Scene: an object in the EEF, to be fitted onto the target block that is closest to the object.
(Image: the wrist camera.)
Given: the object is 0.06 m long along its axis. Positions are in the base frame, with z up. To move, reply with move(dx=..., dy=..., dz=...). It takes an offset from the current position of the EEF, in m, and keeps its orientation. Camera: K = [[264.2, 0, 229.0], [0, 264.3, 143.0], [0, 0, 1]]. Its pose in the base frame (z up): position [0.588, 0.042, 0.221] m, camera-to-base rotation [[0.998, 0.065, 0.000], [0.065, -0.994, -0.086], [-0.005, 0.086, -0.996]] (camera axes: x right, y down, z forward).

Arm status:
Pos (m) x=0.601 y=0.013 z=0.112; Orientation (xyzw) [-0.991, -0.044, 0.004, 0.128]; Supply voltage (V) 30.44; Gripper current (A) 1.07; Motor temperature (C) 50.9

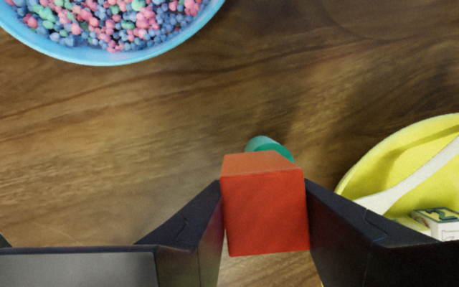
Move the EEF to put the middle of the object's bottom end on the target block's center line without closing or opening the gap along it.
move(dx=0.012, dy=0.005, dz=0.000)
